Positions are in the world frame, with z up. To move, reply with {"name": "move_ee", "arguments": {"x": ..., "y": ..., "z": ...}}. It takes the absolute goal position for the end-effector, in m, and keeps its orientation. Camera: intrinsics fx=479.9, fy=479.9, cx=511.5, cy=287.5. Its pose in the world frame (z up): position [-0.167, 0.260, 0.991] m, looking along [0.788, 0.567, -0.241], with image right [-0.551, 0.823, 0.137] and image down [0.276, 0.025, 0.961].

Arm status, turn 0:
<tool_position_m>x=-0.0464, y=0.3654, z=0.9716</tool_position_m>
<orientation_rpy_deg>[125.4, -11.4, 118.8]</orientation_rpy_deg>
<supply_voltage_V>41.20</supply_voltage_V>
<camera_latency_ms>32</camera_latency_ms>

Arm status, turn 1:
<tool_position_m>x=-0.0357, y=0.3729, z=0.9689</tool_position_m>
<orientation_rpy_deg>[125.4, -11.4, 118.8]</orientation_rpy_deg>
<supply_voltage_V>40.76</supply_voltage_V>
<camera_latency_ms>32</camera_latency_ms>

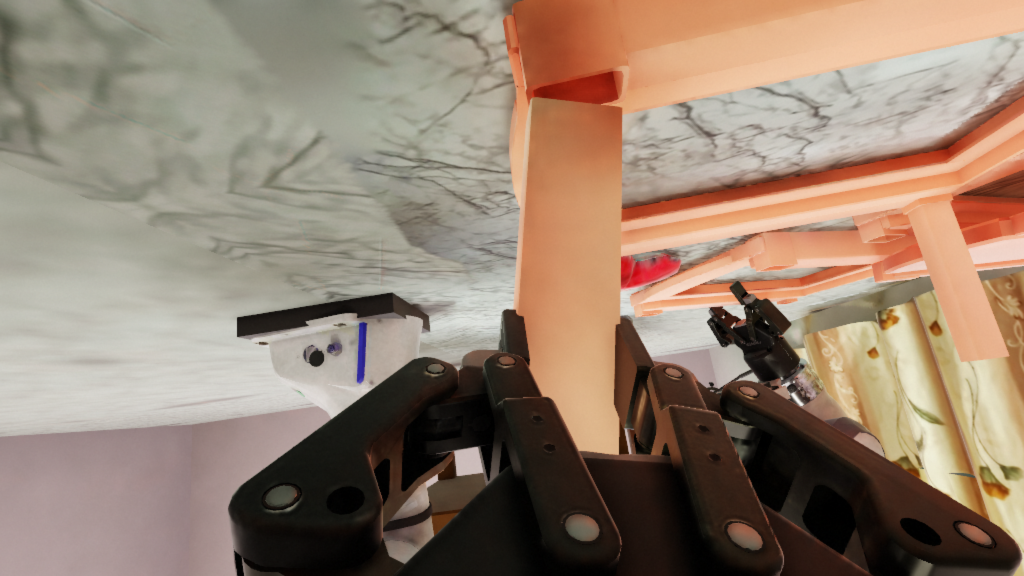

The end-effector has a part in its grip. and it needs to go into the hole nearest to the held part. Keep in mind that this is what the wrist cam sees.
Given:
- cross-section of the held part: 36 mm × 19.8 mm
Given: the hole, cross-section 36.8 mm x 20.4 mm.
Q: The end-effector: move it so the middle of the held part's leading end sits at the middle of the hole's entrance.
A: {"name": "move_ee", "arguments": {"x": -0.0381, "y": 0.3755, "z": 0.9593}}
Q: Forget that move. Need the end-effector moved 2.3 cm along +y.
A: {"name": "move_ee", "arguments": {"x": -0.0357, "y": 0.3959, "z": 0.9689}}
